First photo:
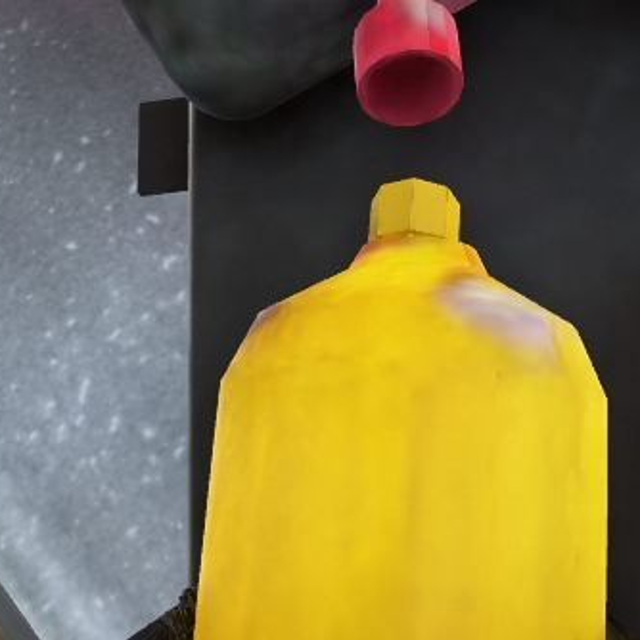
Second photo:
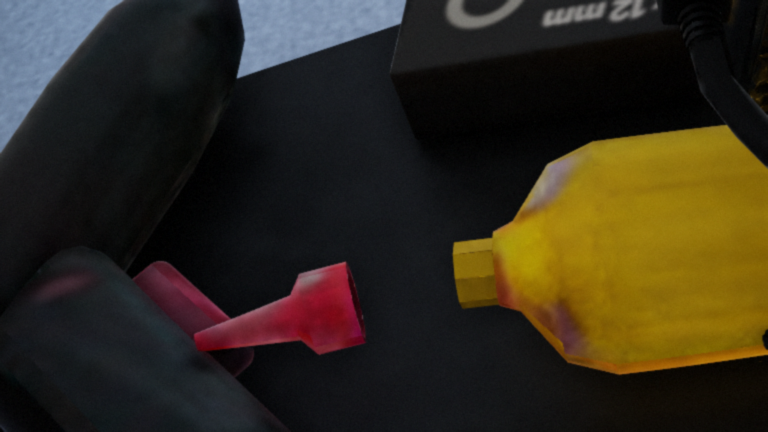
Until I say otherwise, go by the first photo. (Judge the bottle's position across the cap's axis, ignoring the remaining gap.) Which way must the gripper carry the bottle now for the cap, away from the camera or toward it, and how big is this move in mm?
Away from the camera, 1.9 mm.
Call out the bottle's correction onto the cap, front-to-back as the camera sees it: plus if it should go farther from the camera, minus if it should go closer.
+1.9 mm
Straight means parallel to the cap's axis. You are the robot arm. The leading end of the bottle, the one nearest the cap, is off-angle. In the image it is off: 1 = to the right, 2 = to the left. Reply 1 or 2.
1
